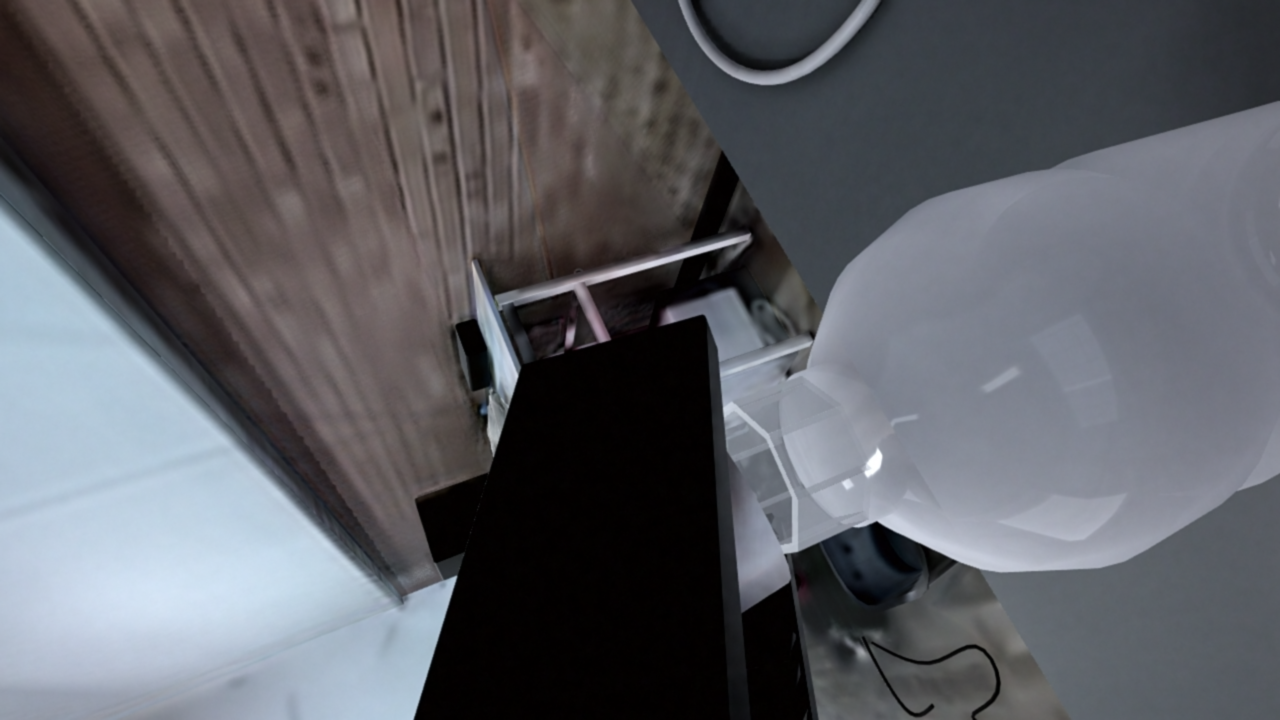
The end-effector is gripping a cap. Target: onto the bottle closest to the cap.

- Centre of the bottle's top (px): (751, 479)
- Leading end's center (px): (730, 488)
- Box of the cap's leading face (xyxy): [677, 397, 791, 582]
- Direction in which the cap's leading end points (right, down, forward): [0.87, -0.48, 0.12]
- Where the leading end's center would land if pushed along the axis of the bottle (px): (761, 475)
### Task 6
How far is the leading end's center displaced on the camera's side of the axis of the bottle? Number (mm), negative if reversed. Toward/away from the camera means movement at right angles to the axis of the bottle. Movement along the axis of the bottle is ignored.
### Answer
4
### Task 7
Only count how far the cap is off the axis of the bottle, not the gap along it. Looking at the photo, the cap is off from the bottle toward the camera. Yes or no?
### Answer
Yes
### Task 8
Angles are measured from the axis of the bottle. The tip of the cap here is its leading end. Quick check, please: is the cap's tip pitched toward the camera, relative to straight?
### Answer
Yes
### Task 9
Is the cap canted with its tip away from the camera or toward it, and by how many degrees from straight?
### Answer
Tip toward the camera, 13.1°
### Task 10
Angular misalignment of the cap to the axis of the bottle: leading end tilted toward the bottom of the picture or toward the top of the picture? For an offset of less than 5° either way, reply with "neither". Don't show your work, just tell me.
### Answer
Up
